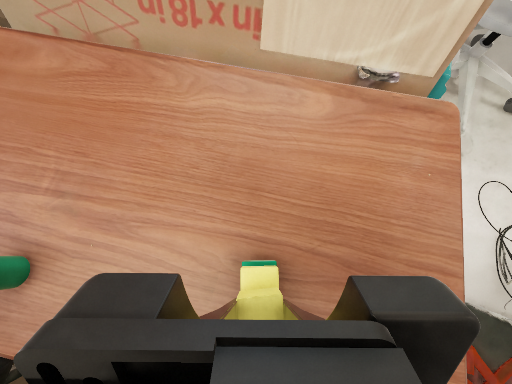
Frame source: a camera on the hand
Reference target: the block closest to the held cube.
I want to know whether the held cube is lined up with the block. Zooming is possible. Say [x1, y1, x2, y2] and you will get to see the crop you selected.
[180, 224, 340, 384]
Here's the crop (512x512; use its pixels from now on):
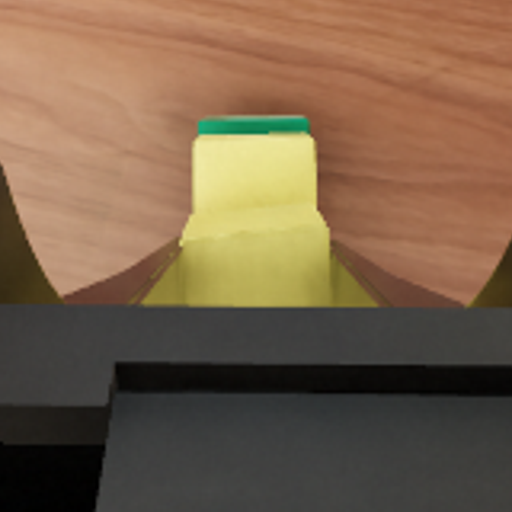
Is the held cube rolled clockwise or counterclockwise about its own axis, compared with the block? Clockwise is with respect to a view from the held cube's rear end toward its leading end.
counterclockwise
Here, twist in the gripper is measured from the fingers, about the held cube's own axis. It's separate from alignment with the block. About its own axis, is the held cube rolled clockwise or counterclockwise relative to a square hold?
counterclockwise
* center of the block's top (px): [257, 278]
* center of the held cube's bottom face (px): [257, 279]
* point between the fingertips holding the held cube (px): [250, 256]
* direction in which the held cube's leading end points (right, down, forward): [0.01, 0.24, 0.97]
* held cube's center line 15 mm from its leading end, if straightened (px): [258, 298]
